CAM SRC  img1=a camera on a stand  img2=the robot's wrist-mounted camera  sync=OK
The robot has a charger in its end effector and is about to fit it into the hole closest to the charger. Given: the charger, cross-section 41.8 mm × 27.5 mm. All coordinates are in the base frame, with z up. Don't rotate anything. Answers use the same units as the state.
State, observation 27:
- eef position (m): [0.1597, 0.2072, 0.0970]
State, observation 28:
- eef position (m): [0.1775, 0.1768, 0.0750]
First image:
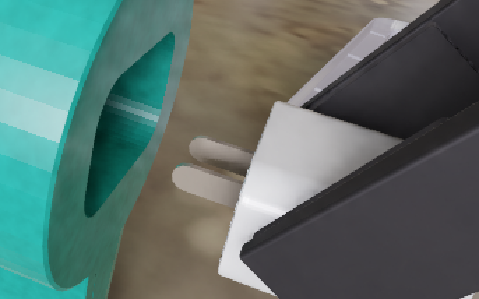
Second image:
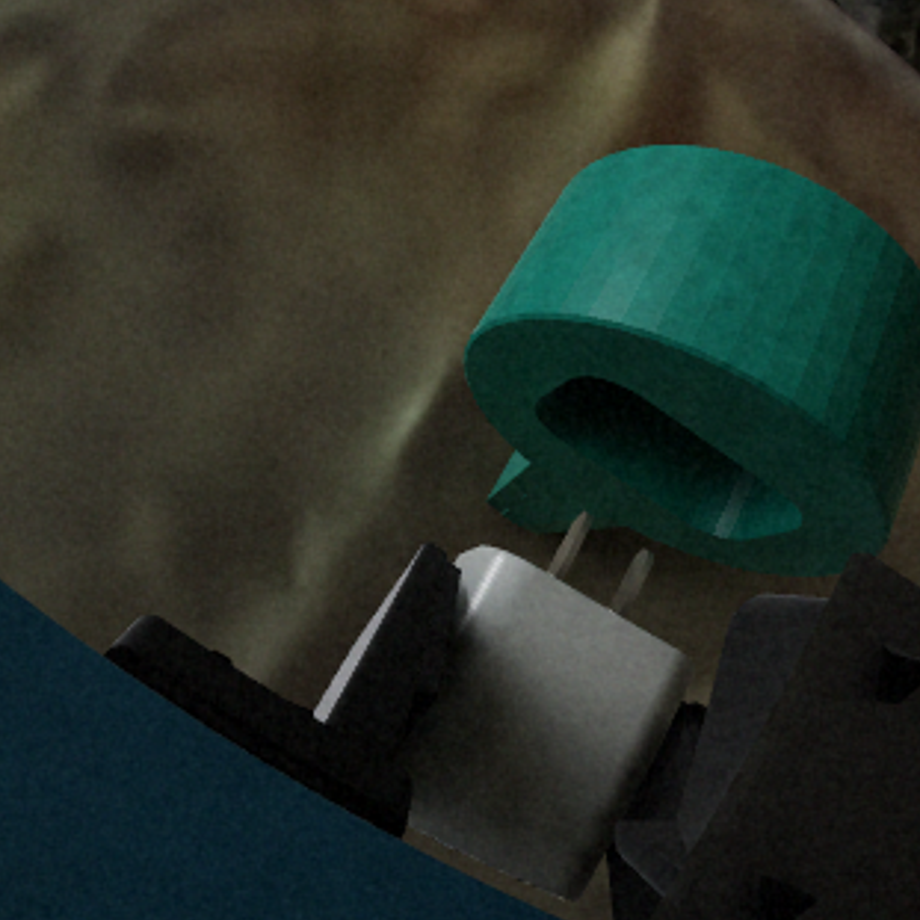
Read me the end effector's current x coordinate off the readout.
0.1775
